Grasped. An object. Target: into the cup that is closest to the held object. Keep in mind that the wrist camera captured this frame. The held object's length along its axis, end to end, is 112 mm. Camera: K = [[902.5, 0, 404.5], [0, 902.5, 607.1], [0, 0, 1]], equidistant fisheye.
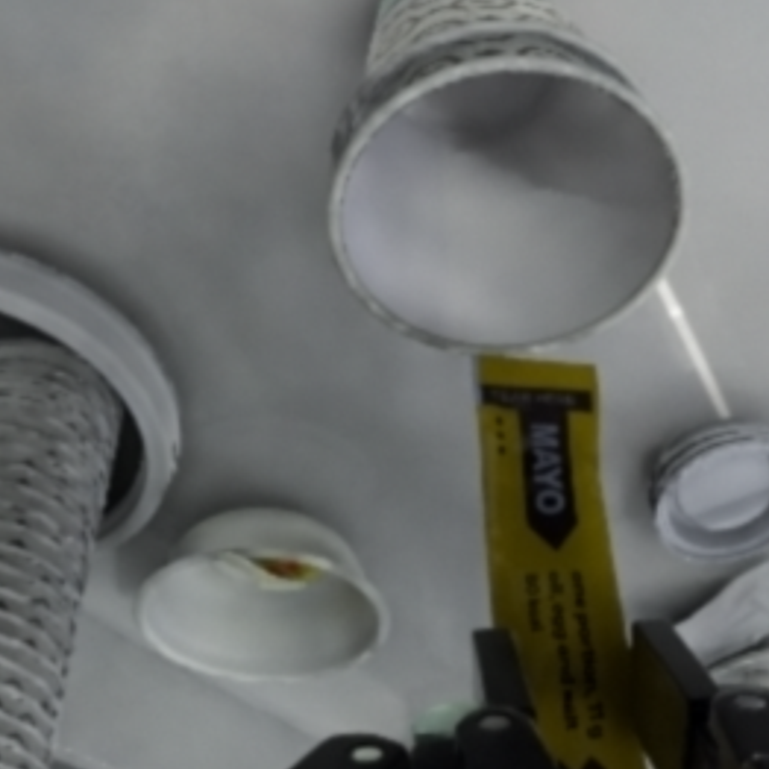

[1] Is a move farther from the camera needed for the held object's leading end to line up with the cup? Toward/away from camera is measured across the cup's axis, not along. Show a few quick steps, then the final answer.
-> Leading end at [533, 358], cup at [511, 223]
Gap along the axis ≈ 31.7 mm
Pushed straight in, it lands at [517, 275]
Its miss has a component of 52.5 px farther from the camera
Scale that way ≈ 3.14 px/mm
Offset = 52.5 / 3.14 = 16.7 mm
Answer: No
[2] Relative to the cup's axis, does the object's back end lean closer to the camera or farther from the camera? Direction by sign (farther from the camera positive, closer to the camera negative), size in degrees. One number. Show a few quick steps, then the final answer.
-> Leading end at [533, 358]
50 mm back along its center line: [557, 550]
If it were straight, that would be at [565, 530]
The difference has a component of 20.6 px farther from the camera
At about 2.82 px/mm, that's 20.6 / 2.82 = 7.3 mm
Its back end leans asin(7.3 / 50) = 8° that way, so its leading end points closer to the camera
Answer: 8
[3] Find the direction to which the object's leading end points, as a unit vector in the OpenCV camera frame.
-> [-0.03, -0.92, 0.39]
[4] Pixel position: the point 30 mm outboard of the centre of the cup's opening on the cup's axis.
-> [527, 299]
